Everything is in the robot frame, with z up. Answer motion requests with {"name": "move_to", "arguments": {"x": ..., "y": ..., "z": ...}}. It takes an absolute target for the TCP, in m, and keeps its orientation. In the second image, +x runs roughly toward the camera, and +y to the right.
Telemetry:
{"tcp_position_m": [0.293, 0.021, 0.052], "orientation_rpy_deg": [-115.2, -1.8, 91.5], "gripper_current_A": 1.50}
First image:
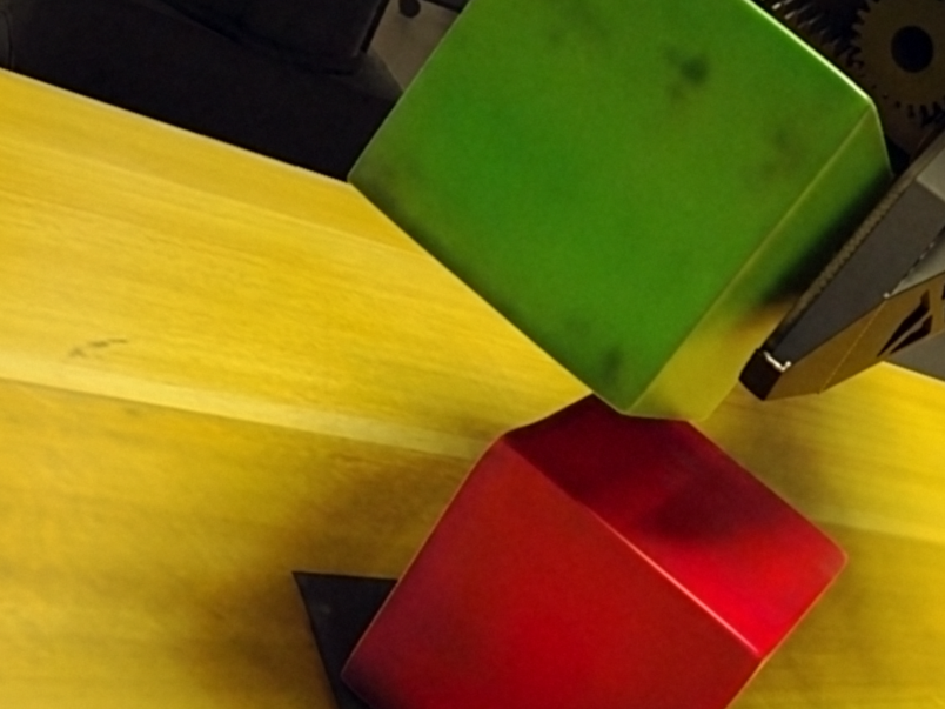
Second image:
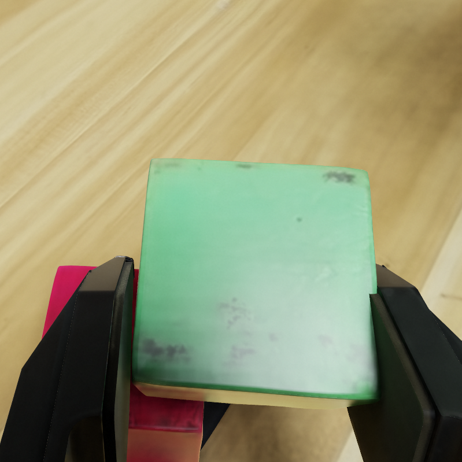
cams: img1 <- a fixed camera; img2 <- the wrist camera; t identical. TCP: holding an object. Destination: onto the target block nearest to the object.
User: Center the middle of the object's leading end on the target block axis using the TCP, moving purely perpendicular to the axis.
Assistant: {"name": "move_to", "arguments": {"x": 0.298, "y": -0.005, "z": 0.052}}
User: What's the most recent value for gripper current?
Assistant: 1.50 A
